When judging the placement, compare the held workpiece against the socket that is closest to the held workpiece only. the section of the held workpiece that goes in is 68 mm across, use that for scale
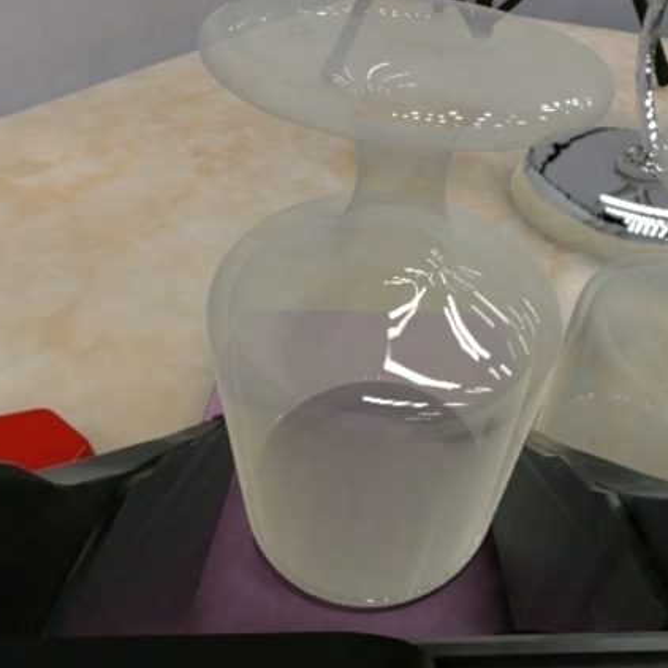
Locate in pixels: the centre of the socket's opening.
[373, 476]
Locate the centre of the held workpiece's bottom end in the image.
[374, 471]
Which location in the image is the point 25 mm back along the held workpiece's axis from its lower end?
[379, 418]
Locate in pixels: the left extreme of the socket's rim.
[245, 482]
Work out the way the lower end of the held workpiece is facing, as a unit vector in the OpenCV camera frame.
[-0.12, 0.76, 0.64]
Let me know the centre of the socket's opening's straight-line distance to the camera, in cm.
15.5 cm
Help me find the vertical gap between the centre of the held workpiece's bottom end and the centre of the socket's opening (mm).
2.0
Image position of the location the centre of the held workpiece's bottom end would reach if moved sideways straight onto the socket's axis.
[373, 472]
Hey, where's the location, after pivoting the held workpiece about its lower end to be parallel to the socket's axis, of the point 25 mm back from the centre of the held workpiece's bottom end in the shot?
[374, 416]
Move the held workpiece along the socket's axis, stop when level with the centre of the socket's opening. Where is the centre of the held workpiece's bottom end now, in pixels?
[374, 475]
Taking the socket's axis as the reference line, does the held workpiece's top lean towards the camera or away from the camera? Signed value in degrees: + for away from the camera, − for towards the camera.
-1
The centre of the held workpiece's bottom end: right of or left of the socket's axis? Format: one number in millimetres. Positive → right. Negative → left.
0.3
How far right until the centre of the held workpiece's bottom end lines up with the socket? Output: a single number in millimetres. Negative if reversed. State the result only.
-0.3
